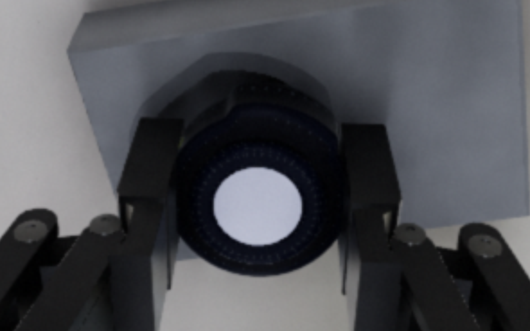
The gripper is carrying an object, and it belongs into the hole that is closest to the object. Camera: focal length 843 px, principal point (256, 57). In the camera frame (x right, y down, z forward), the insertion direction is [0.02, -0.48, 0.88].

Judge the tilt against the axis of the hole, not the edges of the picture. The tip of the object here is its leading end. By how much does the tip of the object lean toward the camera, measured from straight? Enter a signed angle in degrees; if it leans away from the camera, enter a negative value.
-9°

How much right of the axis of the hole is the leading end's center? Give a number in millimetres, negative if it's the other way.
+4.3

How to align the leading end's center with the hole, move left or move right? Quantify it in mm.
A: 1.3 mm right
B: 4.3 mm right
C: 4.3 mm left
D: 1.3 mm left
C

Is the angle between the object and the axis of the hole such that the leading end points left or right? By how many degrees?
Right, 1 degree

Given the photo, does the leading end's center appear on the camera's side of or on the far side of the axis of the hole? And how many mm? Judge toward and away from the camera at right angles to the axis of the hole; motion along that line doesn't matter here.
Camera's side, 0.6 mm

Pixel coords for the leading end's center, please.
(261, 165)

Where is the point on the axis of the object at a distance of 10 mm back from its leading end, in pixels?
(259, 195)

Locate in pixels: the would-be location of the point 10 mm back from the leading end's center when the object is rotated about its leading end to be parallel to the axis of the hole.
(260, 203)

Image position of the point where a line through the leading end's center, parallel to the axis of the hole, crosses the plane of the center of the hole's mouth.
(262, 149)
